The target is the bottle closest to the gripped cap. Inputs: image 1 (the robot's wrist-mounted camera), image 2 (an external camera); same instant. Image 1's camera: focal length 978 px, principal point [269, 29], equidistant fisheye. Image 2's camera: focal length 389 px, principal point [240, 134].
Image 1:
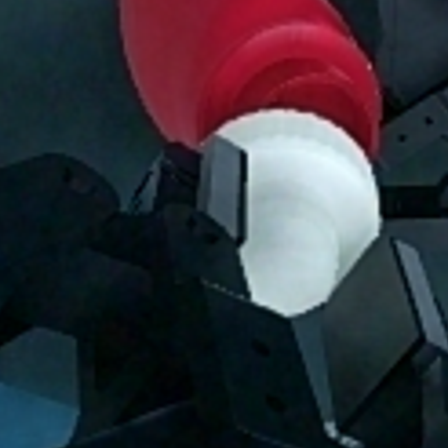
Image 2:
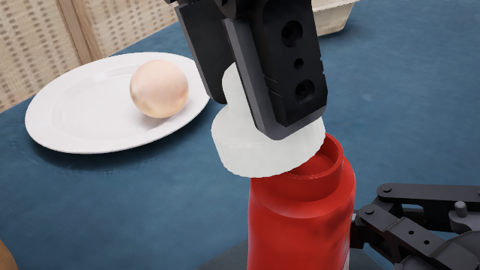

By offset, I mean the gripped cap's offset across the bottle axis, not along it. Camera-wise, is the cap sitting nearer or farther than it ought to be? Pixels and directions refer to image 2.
nearer
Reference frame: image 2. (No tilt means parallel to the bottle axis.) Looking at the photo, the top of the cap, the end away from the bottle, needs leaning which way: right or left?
right
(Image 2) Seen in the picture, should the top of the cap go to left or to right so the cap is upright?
right
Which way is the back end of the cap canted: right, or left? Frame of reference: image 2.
It's canted left.
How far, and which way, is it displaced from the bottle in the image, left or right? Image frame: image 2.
11.5 mm left
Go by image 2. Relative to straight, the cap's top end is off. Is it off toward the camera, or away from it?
away
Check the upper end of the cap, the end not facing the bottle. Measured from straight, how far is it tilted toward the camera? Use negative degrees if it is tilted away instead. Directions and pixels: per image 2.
-4°
